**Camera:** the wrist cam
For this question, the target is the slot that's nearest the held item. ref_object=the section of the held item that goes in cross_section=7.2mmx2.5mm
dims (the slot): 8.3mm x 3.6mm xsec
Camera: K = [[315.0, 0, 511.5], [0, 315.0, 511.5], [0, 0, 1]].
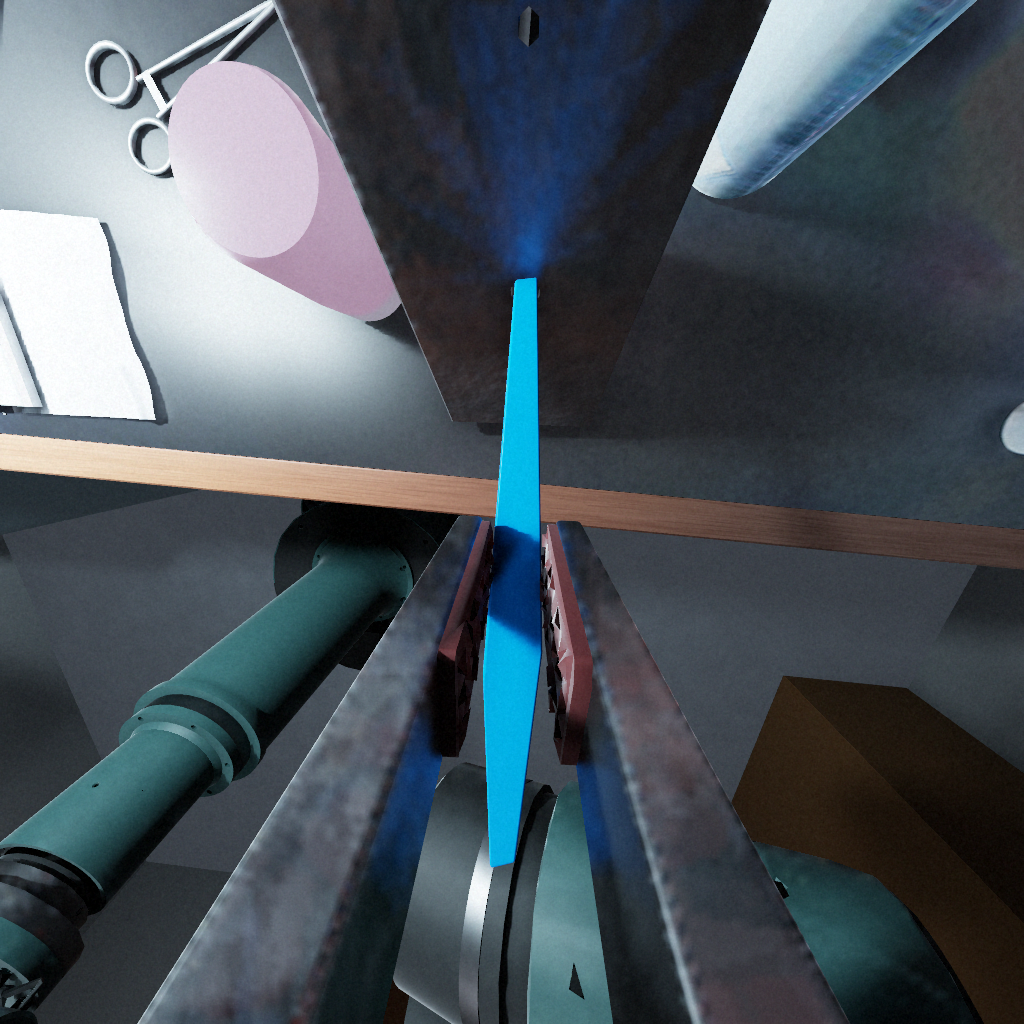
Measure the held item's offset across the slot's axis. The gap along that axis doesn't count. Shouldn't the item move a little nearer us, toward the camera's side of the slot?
No
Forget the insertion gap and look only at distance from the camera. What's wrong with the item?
Too close to the camera.
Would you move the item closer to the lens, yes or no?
No
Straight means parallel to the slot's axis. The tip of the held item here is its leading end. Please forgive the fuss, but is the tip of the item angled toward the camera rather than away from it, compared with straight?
Yes
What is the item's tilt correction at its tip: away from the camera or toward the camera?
The tip needs 5° away from the camera.
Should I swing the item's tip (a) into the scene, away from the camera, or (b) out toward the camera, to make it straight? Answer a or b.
a
